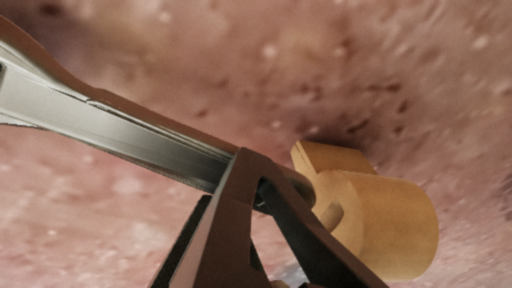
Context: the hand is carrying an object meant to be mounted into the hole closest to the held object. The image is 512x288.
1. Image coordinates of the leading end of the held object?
(310, 205)
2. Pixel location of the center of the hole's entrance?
(325, 224)
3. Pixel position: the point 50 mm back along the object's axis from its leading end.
(205, 162)
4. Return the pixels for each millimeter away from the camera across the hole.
1.4
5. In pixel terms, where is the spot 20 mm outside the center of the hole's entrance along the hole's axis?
(285, 221)
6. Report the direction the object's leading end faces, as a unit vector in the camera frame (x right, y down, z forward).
[0.83, 0.38, 0.42]
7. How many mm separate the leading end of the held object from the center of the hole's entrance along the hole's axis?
8.8 mm
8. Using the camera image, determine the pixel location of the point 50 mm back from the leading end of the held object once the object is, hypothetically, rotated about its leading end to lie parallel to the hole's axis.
(195, 195)
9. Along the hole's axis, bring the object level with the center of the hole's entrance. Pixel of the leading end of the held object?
(327, 206)
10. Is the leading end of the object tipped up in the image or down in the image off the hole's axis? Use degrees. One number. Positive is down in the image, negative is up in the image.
14
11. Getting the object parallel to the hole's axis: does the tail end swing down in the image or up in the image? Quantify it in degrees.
Down, 14 degrees
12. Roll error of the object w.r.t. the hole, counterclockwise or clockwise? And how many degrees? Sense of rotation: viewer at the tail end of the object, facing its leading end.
Clockwise, 1 degree
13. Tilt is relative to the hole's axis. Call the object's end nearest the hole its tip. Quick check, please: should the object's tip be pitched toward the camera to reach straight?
Yes
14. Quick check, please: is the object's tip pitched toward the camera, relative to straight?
No
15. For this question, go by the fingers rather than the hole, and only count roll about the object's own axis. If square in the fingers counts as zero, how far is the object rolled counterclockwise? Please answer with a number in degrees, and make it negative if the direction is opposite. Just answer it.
-2
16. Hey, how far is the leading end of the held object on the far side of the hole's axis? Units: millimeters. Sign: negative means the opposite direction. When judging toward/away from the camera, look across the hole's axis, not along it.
-1.1
